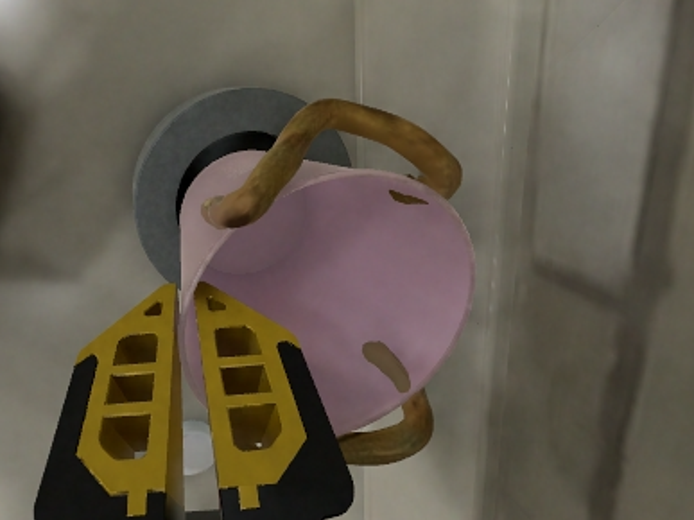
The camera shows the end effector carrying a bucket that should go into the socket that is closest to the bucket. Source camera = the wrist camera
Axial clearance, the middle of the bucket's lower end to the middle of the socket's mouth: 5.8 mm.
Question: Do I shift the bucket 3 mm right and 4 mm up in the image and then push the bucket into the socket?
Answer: No. Swing the bucket's rear end 5° up in the image, pivoting on its leading end. Then make that move, and guide it straight in.
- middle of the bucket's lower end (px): (245, 215)
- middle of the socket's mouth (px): (248, 204)
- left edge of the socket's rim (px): (175, 207)
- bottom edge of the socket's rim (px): (245, 271)
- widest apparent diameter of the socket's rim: 147 px
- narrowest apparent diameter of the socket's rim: 135 px
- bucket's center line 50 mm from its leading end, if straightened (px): (281, 252)
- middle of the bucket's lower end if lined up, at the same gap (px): (251, 207)
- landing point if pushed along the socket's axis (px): (242, 212)
